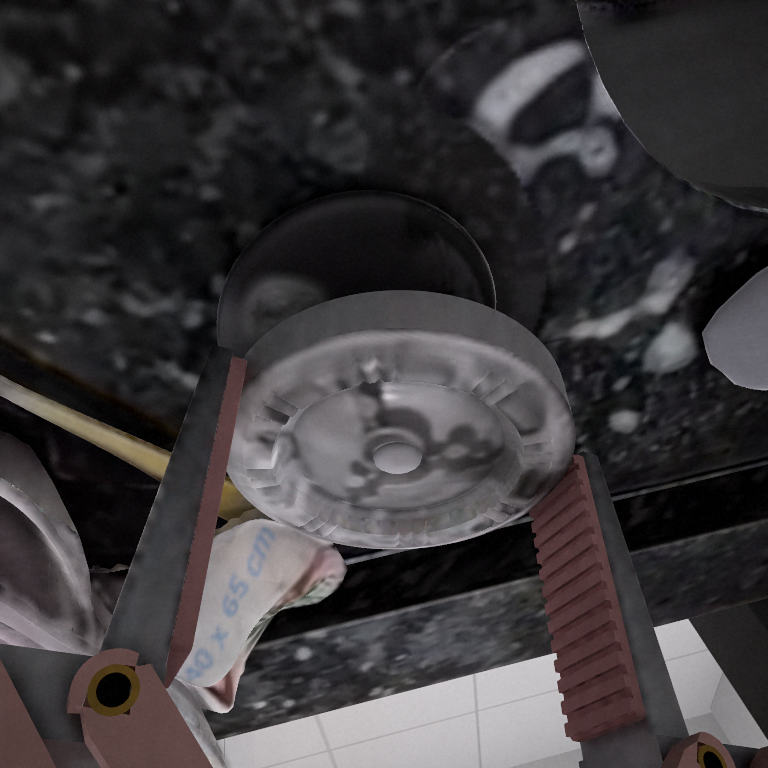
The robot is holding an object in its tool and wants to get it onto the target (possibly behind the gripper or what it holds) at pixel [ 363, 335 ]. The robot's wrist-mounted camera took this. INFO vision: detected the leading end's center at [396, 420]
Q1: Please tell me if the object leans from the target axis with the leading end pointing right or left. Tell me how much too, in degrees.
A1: 13° right
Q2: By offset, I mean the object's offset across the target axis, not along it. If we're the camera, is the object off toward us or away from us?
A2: away from us
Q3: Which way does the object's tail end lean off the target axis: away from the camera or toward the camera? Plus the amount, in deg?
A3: 7° away
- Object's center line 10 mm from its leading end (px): [397, 454]
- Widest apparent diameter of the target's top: 281 px
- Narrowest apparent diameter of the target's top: 237 px
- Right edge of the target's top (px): [496, 290]
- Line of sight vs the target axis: 33°
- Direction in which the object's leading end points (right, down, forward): [-0.01, -0.72, 0.69]
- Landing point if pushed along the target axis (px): [380, 373]
